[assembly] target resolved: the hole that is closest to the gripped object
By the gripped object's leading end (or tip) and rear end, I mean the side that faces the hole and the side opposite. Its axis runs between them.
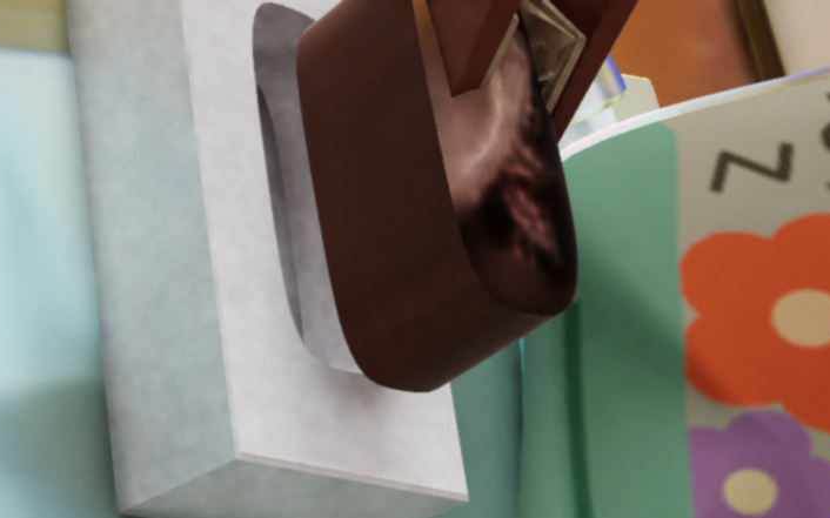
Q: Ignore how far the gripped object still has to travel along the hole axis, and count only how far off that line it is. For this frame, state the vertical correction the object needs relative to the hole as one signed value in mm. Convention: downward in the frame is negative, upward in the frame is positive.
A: +8.7 mm

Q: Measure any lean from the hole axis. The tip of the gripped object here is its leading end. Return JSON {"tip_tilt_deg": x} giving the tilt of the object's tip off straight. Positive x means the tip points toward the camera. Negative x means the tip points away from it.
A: {"tip_tilt_deg": -5}

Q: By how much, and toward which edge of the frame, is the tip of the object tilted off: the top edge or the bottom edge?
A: 6° toward the bottom edge

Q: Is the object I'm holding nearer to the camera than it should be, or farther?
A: It's nearer than it should be.

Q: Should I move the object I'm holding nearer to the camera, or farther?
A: I should move it farther.
